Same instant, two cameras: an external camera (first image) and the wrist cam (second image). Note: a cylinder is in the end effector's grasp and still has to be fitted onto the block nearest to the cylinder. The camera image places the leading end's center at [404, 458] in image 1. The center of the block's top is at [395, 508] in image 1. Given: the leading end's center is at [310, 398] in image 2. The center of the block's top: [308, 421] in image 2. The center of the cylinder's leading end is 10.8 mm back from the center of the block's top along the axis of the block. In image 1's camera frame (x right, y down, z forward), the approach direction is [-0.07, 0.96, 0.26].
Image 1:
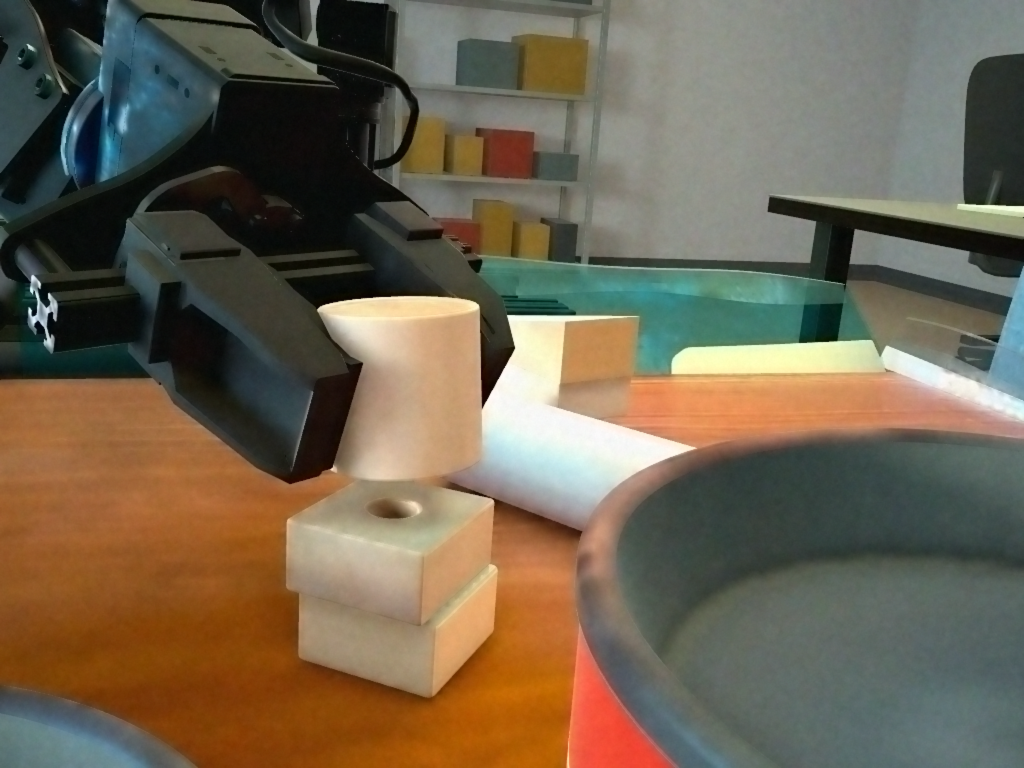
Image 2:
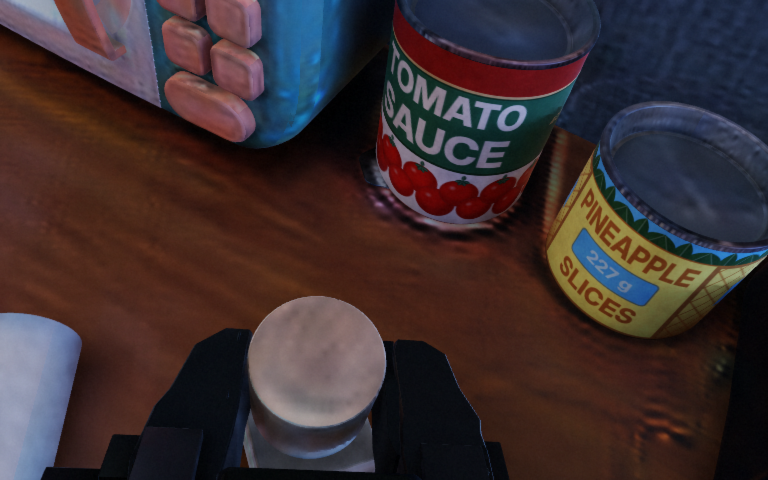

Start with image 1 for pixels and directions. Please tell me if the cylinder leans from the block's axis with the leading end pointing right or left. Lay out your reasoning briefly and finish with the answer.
Leading end at [404, 458]
20 mm back along its center line: [400, 355]
If it were straight, that would be at [408, 357]
The difference has a component of 8.3 px left
At about 5.4 px/mm, that's 8.3 / 5.4 = 1.5 mm
Its top leans asin(1.5 / 20) = 4° that way, so its leading end points right
Final answer: right
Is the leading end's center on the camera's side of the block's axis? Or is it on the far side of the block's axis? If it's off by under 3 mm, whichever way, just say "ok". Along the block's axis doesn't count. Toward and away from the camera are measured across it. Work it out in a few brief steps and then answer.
Image 1: leading end at [404, 458], block at [395, 508]
Image 2: leading end at [310, 398], block at [308, 421]
Let g be the gap along the axis, d the offset away from image 1's camera, and s the offset to the right in image 1
s ≈ 1.4 mm
In image 1 it looks 9.4 mm out along the axis: 0.93 g + 0.38 d = 9.4
In image 2 it looks 5.7 mm out along the axis: 0.35 g - 0.72 d + 0.59 s = 5.7
Solving: g = 10.7 mm, d = -1.5 mm
Final answer: ok
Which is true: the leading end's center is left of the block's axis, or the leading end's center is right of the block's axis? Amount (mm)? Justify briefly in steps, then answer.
Leading end at [404, 458], block at [395, 508]
Gap along the axis ≈ 10.8 mm
Pushed straight on, it lands at [402, 511]
Its miss has a component of 7.1 px right
Scale that way ≈ 5.17 px/mm
Offset = 7.1 / 5.17 = 1.4 mm
Final answer: right, 1.4 mm
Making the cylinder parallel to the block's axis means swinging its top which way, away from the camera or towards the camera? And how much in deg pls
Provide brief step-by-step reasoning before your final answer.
If it were straight, the cylinder would be seen about 71° from end-on
It's seen about 74° from end-on
Its top leans 74 - 71 = 3° away from the camera, so its leading end points towards the camera
Final answer: towards, 3 degrees
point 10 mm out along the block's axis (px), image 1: [397, 459]
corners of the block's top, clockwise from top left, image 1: [283, 519], [370, 470], [497, 498], [425, 554]
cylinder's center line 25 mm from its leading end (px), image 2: [316, 365]
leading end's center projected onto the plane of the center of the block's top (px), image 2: [309, 414]
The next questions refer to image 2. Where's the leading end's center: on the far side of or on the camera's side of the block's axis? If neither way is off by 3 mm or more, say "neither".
neither
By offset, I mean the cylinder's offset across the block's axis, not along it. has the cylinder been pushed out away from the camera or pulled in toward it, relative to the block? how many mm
pushed out away from the camera, 2.0 mm
